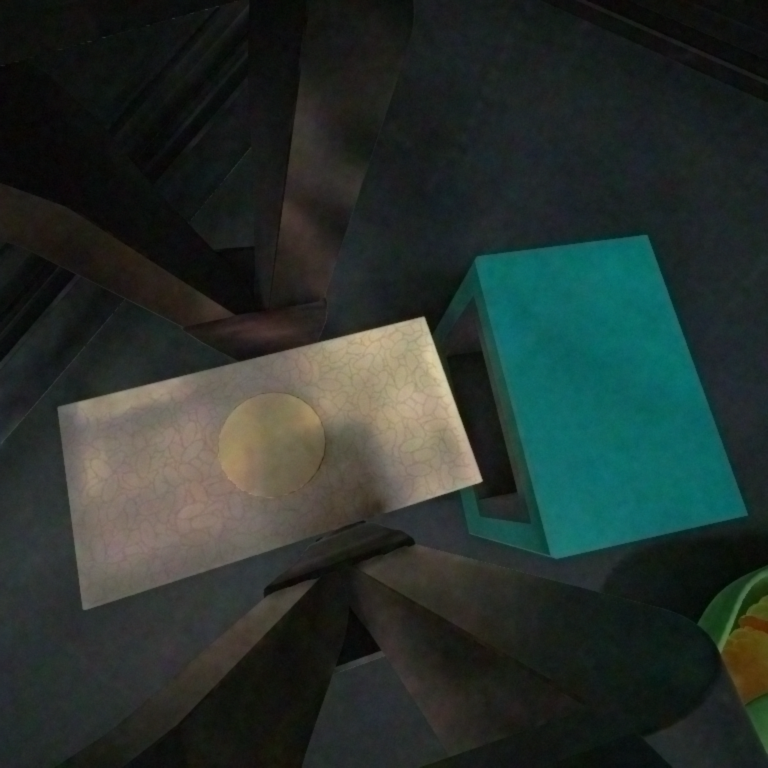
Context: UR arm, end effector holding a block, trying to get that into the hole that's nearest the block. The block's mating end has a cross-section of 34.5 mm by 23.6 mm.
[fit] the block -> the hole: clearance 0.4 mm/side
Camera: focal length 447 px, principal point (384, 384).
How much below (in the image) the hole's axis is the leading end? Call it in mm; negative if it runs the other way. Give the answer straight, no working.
-3.2
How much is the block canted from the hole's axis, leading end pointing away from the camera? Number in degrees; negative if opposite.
2
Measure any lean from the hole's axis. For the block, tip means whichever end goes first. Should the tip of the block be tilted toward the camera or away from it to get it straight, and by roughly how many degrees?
Toward the camera, 2°
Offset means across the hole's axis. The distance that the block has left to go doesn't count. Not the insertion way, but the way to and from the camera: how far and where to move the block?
2.4 mm closer to the camera
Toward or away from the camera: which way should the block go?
Toward the camera
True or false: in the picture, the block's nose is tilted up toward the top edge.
True
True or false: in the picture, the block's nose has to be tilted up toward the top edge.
False
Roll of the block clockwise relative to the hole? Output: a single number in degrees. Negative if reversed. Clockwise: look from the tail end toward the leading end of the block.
-2
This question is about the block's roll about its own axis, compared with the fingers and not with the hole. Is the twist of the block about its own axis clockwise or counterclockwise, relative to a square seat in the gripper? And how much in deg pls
Counterclockwise, 1°
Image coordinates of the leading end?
(439, 408)
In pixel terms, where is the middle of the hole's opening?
(477, 416)
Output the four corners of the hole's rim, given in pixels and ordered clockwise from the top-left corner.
(474, 319), (519, 500), (479, 499), (446, 356)
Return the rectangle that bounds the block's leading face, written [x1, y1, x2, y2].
[407, 315, 483, 488]
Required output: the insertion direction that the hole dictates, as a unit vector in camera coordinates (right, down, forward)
[0.98, -0.16, 0.13]
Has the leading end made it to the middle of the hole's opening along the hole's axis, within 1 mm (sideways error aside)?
No
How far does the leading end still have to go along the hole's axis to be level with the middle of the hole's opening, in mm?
7.2 mm
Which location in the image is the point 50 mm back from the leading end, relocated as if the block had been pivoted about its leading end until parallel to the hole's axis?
(204, 448)
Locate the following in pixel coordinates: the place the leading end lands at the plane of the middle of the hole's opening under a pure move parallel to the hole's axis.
(470, 403)
